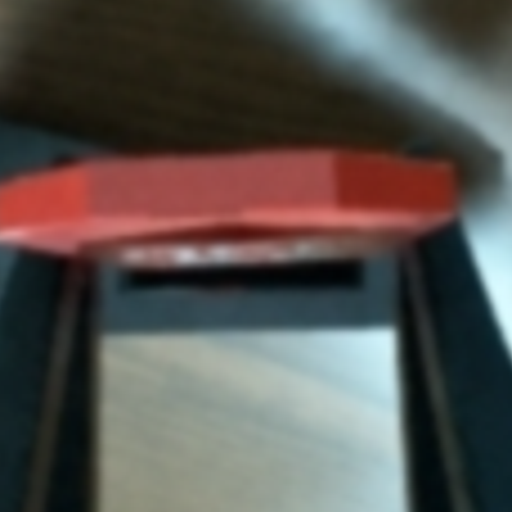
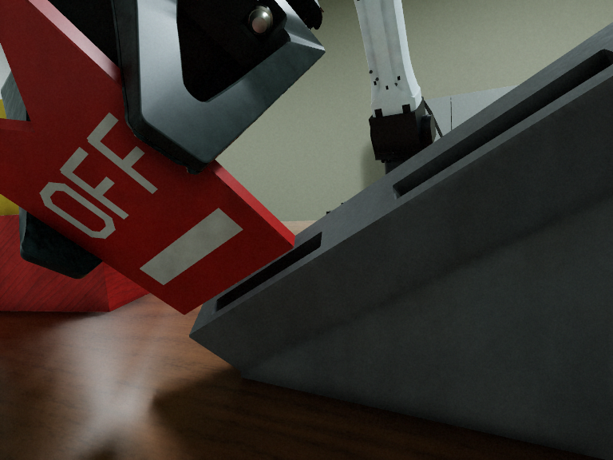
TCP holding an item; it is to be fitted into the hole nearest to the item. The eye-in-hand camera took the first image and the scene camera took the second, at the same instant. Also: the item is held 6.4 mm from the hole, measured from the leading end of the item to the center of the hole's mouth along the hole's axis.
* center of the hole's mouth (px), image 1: (241, 273)
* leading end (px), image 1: (256, 247)
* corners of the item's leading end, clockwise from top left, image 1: (132, 239), (378, 227), (379, 256), (133, 267)
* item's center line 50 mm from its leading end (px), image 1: (241, 226)
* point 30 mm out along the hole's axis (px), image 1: (239, 278)
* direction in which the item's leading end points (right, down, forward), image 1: [-0.01, 0.12, 0.99]
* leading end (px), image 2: (236, 278)
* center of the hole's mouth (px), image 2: (262, 276)
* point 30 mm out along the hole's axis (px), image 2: (180, 208)
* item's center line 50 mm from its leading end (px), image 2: (69, 148)
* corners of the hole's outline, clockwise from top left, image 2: (217, 299), (322, 231), (320, 246), (210, 315)
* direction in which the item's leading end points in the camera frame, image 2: [0.64, 0.63, 0.45]
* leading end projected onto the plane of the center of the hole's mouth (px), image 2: (252, 291)
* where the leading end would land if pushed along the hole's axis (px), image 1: (255, 247)

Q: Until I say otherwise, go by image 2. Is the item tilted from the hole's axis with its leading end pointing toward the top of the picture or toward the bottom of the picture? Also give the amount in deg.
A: 0°

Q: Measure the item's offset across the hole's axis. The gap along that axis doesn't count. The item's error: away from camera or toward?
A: Toward the camera.

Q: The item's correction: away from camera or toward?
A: Away from the camera.

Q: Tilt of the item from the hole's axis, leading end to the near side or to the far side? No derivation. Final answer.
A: far side

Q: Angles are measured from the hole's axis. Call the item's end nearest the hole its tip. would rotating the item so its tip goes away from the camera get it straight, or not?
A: no

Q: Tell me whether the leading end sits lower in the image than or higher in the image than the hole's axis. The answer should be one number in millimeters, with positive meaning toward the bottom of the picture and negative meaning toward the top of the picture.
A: 5.1

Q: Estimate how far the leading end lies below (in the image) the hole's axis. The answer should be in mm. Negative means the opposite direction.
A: 5.1

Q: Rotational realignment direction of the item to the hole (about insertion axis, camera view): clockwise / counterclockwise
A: clockwise

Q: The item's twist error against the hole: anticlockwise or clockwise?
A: The twist error is anticlockwise.
